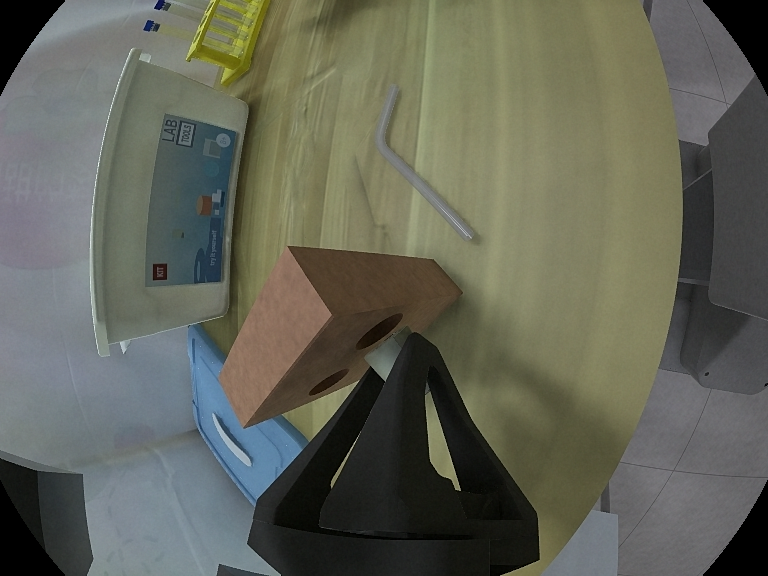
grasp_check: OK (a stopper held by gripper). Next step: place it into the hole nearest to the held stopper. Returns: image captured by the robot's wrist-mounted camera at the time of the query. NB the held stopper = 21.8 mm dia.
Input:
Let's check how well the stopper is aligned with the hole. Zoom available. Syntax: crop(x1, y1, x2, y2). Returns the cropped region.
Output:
crop(330, 290, 430, 390)
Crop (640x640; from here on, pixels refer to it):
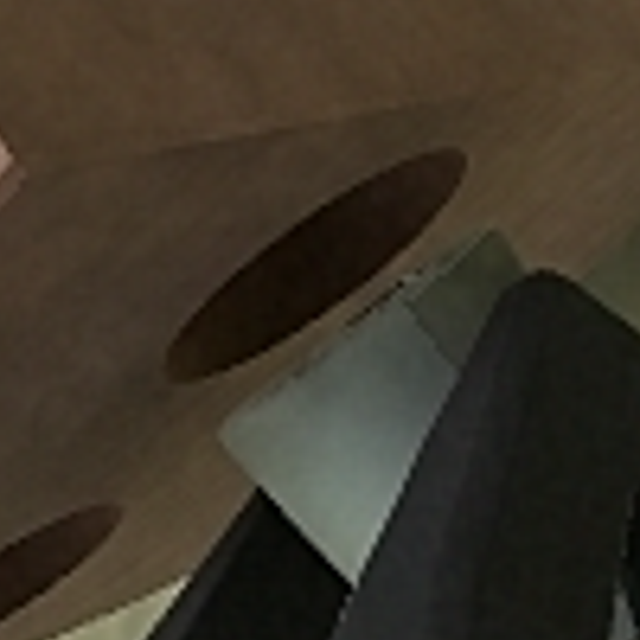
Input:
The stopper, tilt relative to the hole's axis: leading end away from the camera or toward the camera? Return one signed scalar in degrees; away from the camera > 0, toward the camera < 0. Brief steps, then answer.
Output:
If it were straight, the stopper would be seen about 78° from end-on
It's seen about 92° from end-on
Its rear end leans 92 - 78 = 14° away from the camera, so its leading end points toward the camera
=> -14
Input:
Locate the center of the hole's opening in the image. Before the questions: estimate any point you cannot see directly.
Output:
(317, 269)
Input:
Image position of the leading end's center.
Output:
(351, 323)
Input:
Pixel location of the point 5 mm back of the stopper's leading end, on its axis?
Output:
(400, 386)
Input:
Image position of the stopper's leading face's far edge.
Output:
(347, 319)
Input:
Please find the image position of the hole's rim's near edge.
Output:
(288, 229)
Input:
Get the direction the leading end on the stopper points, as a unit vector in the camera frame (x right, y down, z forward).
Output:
[-0.61, -0.78, 0.10]
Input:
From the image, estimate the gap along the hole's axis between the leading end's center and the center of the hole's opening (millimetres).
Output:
4.6 mm
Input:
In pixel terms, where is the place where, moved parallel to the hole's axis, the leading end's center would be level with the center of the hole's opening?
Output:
(308, 266)
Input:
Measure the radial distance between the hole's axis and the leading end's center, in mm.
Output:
2.2 mm
